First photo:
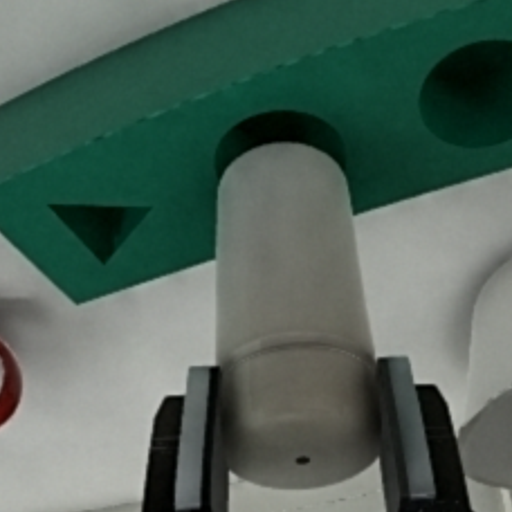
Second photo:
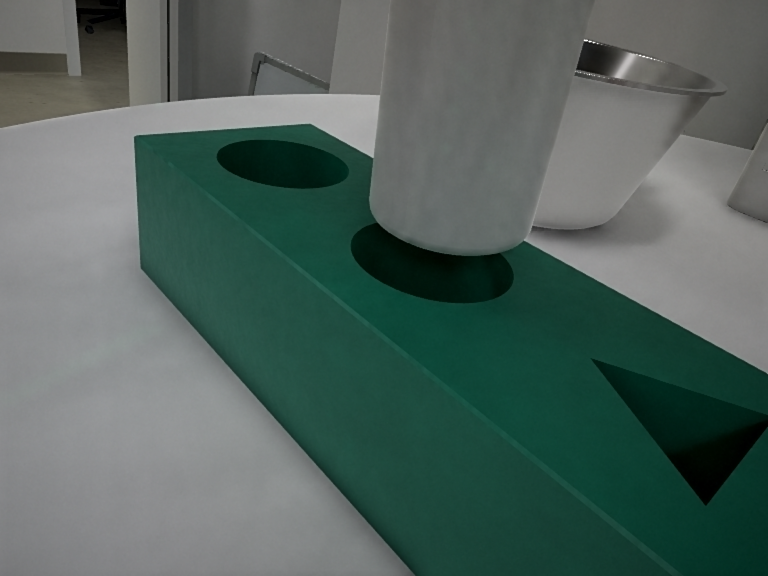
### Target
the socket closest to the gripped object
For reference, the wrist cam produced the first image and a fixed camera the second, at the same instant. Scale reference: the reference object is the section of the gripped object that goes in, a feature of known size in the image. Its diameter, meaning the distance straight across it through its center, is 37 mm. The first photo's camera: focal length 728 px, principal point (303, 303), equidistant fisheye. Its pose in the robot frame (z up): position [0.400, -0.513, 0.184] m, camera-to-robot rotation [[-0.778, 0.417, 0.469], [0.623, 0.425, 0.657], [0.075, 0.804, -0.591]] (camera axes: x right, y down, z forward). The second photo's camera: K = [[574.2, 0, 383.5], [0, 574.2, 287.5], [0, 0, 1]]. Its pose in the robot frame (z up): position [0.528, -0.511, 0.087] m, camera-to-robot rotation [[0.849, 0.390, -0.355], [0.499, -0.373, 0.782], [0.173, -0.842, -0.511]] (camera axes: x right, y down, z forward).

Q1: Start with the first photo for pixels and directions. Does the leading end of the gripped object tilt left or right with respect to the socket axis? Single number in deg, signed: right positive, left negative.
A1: 0.4

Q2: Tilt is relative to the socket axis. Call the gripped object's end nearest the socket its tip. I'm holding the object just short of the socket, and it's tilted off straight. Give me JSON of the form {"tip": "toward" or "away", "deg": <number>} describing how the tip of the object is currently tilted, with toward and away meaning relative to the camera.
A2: {"tip": "away", "deg": 4.0}

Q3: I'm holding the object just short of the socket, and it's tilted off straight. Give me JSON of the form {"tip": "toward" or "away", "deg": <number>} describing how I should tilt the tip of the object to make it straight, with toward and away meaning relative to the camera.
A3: {"tip": "toward", "deg": 4.0}

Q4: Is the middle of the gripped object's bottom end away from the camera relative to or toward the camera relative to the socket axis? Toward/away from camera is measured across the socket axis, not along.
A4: Away
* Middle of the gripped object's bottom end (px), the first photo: (282, 189)
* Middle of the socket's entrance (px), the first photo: (280, 162)
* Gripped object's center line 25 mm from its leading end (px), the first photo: (286, 251)
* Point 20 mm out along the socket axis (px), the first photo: (284, 211)
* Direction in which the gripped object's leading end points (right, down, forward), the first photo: [-0.06, -0.76, 0.65]
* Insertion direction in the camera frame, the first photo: [-0.07, -0.80, 0.59]
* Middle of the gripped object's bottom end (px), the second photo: (448, 219)
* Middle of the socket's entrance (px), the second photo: (432, 256)
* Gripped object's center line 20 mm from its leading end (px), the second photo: (464, 134)
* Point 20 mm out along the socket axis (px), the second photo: (452, 177)
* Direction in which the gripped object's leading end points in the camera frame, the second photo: [-0.11, 0.83, 0.54]
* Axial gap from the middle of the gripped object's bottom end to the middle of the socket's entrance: 9.8 mm
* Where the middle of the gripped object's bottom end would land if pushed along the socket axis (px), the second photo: (438, 256)
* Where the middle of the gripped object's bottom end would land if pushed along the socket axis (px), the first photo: (280, 166)

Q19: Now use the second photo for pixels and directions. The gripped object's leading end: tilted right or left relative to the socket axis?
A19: Right
